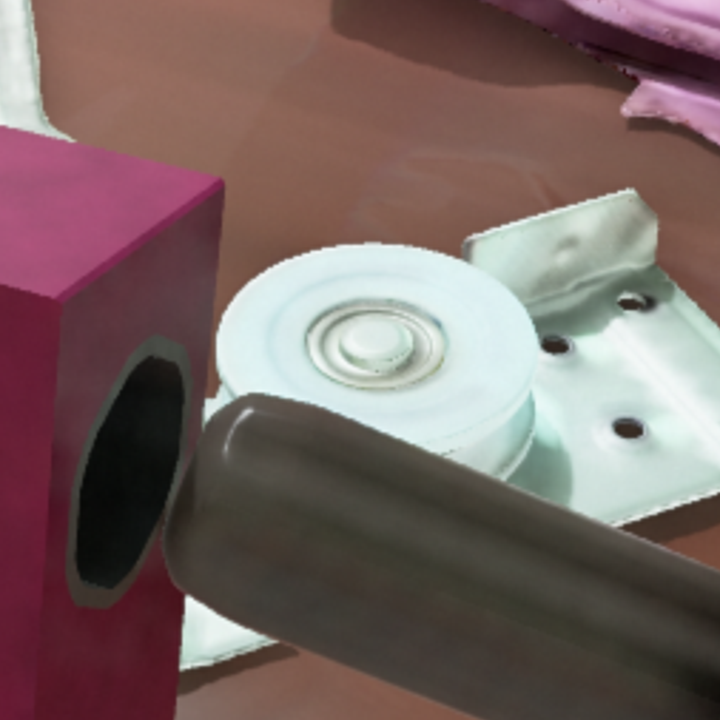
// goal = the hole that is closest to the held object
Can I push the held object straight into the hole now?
Not yet. Swing the held object's back end 5° up in the image and 18° toward the camera, pivoting on its leading end. Shift the held object 0.9 mm down in the image and 3.7 mm away from the camera. Then push it straight in.
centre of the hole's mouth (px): (132, 472)
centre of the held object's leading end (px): (183, 476)
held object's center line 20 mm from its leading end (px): (398, 563)
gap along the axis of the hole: 6.1 mm
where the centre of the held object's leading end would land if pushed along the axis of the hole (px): (120, 457)
